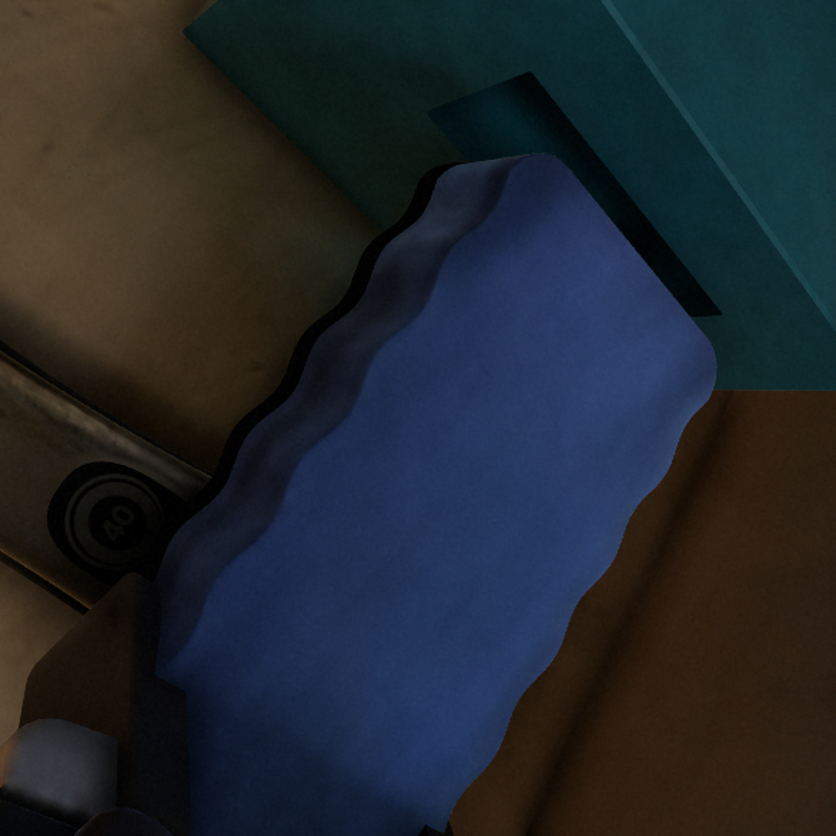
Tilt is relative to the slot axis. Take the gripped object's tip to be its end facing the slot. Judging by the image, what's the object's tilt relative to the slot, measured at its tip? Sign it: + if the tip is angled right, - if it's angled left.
5°
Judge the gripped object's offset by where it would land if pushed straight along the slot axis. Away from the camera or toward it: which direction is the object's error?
Toward the camera.
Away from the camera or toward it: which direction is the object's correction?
Away from the camera.
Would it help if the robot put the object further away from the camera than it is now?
Yes
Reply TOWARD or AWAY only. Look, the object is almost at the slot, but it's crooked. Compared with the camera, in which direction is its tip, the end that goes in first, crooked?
TOWARD
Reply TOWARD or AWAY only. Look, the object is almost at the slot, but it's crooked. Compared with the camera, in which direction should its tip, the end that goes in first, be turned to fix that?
AWAY
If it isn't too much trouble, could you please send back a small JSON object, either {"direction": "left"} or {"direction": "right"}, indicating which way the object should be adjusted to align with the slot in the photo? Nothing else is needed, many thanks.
{"direction": "left"}
